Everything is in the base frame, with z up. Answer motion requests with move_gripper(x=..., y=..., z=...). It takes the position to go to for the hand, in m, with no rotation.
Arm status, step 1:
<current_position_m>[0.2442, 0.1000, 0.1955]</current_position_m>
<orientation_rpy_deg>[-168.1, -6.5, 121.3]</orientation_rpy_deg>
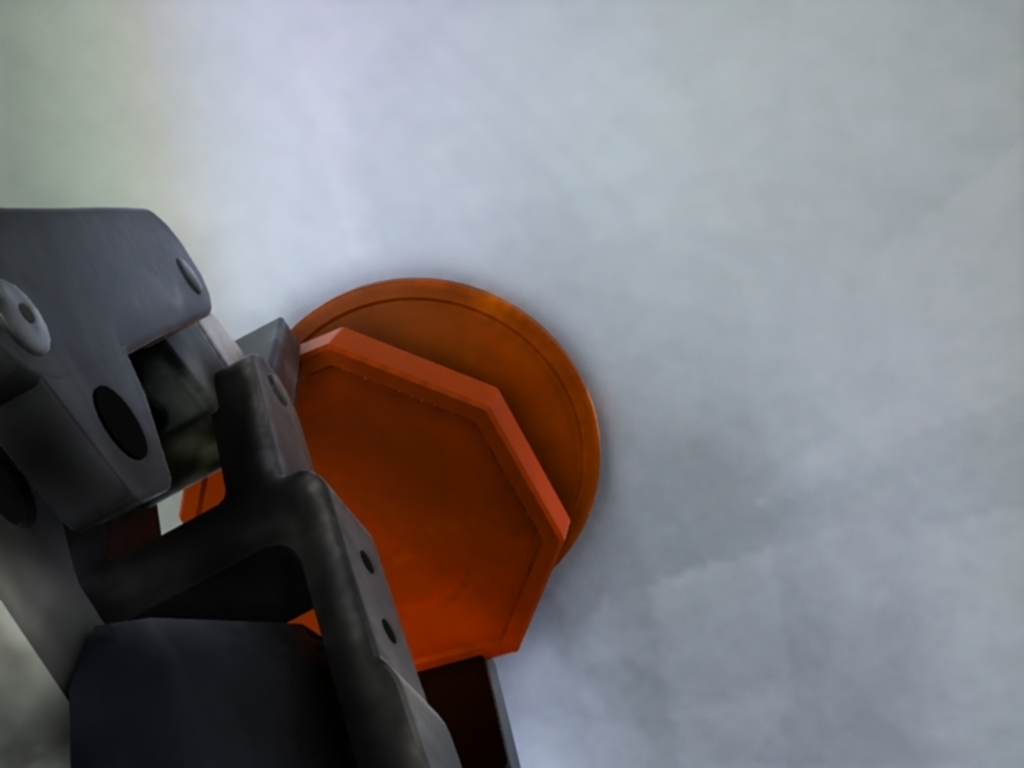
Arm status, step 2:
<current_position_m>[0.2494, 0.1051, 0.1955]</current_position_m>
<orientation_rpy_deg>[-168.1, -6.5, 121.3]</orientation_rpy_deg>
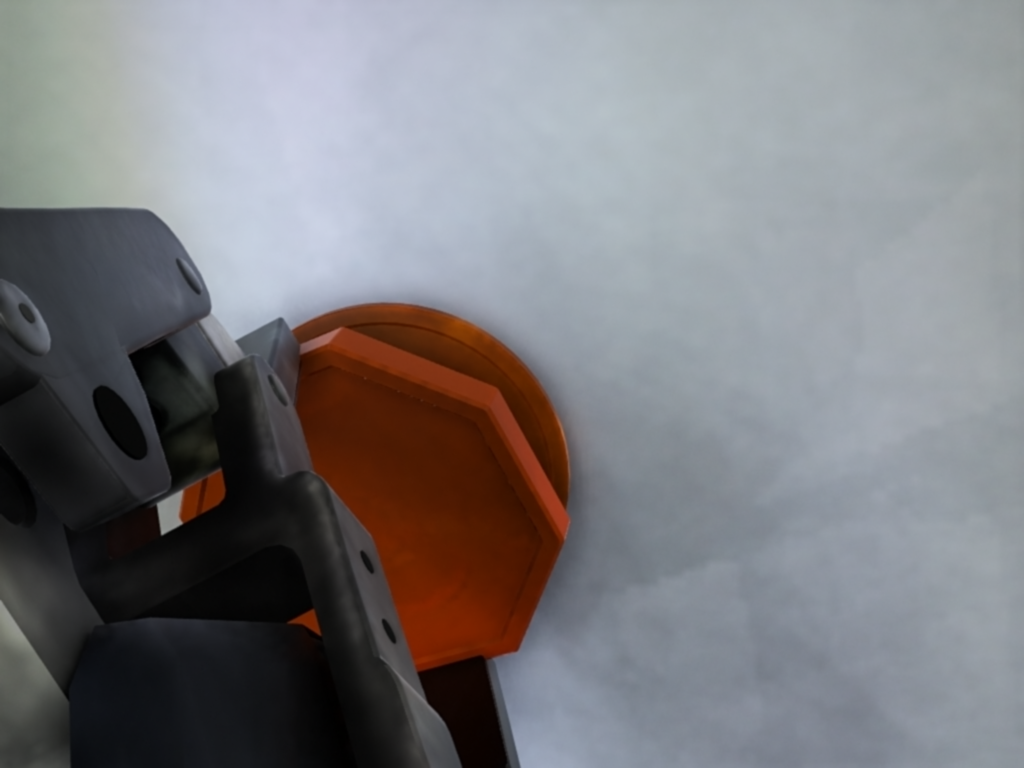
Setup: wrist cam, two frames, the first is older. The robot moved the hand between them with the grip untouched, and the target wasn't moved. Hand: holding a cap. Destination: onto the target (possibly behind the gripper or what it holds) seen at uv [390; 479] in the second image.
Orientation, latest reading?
[-168.1, -6.5, 121.3]
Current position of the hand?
[0.2494, 0.1051, 0.1955]
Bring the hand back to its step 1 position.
move_gripper(x=0.2442, y=0.1000, z=0.1955)
